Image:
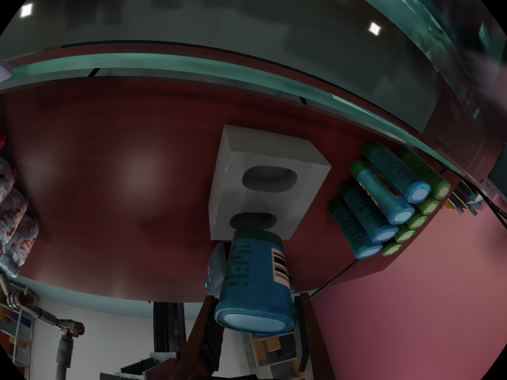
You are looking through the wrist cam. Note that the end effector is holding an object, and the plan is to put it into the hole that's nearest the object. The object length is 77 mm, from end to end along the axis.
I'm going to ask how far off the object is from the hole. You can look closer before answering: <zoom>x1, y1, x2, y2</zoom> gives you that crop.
<zoom>160, 140, 350, 330</zoom>
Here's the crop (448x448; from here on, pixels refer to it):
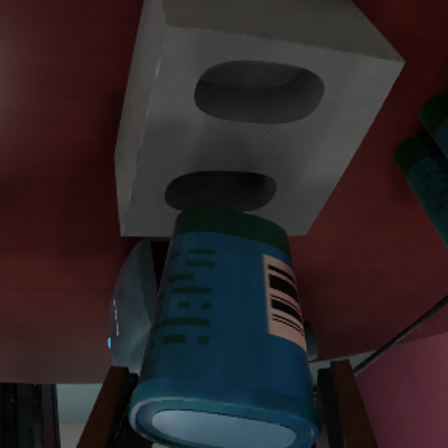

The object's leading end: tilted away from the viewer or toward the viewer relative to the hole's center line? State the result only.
Away

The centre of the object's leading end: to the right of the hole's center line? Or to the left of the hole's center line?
Left

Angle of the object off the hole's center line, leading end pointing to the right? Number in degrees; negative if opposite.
9

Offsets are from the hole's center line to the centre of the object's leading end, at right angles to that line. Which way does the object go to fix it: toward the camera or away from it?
Toward the camera, 5.8 mm.

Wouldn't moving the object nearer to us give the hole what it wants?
Yes

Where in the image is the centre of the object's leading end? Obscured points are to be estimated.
(231, 238)

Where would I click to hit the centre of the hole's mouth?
(222, 193)

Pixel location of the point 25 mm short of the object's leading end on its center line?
(229, 283)

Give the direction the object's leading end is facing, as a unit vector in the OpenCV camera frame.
[0.03, -0.31, 0.95]

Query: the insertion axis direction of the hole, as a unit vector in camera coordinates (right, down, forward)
[-0.21, -0.64, 0.74]

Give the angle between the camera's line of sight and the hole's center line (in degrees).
51°

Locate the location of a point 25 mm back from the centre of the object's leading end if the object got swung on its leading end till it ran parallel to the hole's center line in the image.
(249, 302)

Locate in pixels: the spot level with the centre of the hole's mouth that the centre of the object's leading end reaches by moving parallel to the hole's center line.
(221, 204)
